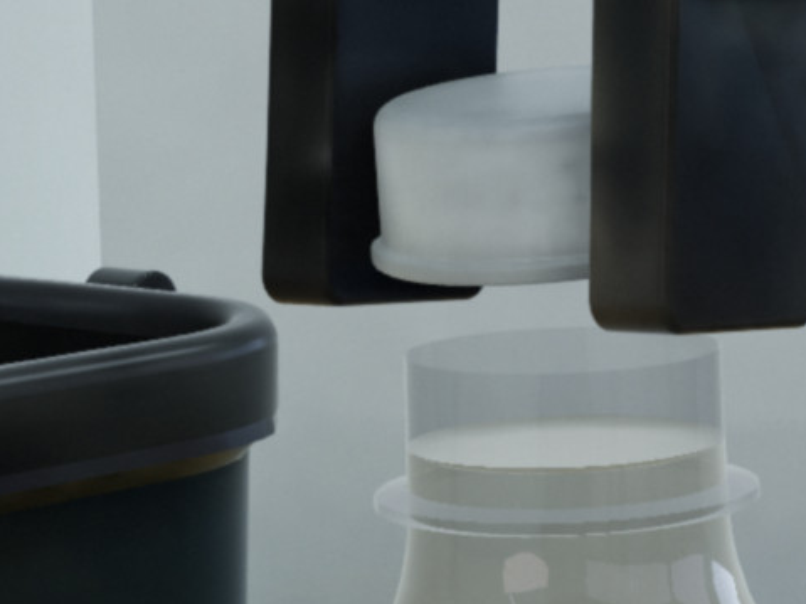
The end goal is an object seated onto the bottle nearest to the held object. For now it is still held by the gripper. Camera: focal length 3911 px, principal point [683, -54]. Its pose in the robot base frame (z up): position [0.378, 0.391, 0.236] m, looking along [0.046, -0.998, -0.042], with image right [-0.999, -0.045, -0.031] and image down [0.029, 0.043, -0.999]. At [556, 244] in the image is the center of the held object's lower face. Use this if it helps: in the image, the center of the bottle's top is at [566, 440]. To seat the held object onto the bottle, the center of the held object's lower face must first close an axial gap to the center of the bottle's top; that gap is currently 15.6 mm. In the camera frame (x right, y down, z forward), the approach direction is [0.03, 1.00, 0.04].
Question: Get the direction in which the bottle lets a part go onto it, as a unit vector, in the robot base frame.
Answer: [0.00, 0.00, -1.00]
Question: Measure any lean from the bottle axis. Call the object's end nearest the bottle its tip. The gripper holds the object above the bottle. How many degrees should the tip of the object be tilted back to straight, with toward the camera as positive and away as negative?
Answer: +5°
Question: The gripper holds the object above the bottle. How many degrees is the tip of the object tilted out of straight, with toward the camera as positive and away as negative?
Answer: -5°
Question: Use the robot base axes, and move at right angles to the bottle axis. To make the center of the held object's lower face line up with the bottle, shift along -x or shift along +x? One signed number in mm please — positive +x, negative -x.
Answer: -0.2
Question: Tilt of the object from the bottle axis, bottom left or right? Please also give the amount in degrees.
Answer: right, 3°
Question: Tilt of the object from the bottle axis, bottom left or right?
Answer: right
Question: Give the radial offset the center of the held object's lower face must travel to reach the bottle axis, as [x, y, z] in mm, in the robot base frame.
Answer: [-0.2, 0.1, 0.0]
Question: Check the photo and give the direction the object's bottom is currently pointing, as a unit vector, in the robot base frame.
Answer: [-0.05, -0.09, -0.99]
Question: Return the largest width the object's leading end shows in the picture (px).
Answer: 370 px
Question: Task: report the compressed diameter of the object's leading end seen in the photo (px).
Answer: 74 px
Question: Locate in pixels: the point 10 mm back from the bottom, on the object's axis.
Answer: [545, 120]
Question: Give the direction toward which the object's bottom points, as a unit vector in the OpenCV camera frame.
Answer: [0.09, 0.99, 0.13]
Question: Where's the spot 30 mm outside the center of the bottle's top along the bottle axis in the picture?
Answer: [554, 63]
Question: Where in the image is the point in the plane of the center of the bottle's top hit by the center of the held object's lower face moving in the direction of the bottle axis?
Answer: [563, 440]
